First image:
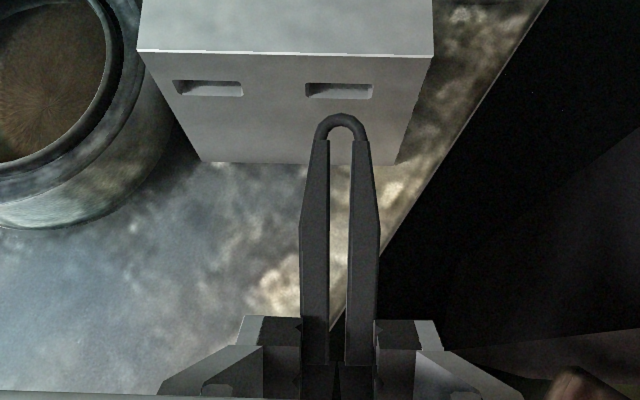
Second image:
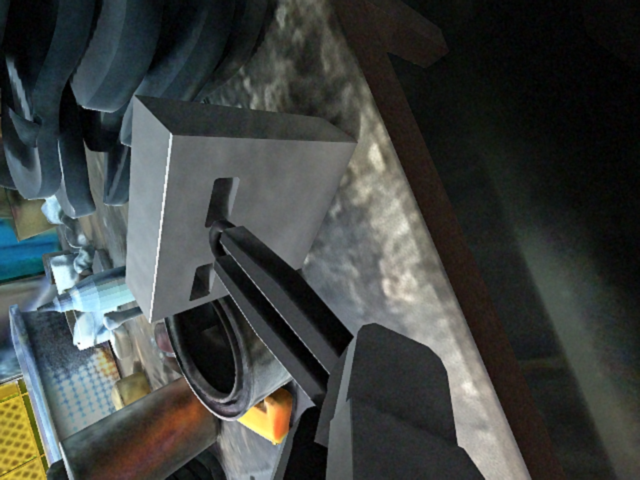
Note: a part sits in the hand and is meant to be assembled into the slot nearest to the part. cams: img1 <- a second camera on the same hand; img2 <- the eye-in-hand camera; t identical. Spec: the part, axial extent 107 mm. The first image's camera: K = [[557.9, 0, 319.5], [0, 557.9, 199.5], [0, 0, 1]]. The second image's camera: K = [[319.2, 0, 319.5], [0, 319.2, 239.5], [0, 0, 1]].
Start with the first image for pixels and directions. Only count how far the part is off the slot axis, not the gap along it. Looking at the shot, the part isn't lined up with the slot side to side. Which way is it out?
Right
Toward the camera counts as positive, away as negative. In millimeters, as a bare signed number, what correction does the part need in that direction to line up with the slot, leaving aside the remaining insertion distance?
-11
